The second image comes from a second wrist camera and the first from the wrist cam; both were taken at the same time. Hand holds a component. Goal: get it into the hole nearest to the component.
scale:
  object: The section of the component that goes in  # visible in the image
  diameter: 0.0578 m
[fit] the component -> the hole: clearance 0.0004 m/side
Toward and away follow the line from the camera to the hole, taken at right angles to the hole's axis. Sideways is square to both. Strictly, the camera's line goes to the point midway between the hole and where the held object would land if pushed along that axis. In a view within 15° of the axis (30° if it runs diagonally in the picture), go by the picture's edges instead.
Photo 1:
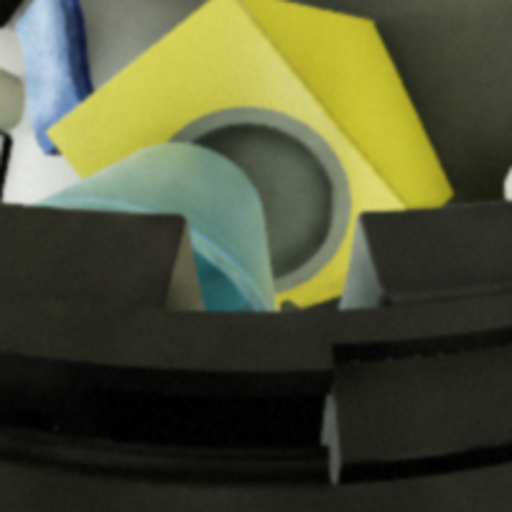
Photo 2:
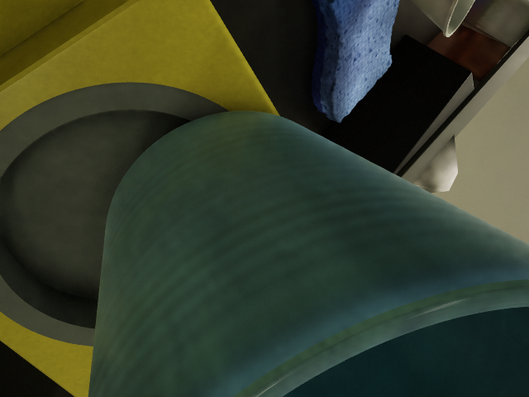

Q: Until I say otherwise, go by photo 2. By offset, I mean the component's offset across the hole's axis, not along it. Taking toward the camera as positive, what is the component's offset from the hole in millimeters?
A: -3 mm
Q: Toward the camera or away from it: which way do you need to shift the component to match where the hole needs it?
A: Toward
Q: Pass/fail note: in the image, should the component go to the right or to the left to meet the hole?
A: To the left
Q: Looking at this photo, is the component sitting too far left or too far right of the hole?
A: It's sitting too far right.
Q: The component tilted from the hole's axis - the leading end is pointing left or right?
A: left
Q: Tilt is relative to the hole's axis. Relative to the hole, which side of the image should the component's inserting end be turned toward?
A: Right
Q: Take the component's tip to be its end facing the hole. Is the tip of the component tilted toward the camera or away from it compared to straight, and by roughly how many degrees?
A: Away from the camera, 4.6°
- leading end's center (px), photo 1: (183, 216)
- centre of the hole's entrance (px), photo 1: (247, 206)
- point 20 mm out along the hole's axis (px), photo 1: (242, 225)
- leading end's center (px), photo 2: (229, 224)
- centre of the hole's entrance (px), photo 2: (130, 231)
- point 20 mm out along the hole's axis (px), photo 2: (139, 289)
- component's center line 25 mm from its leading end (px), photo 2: (264, 286)
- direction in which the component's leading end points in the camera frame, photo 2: [-0.31, -0.44, 0.84]
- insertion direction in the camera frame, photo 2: [-0.26, -0.53, 0.81]
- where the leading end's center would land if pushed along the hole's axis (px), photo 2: (226, 217)
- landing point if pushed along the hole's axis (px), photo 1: (184, 213)
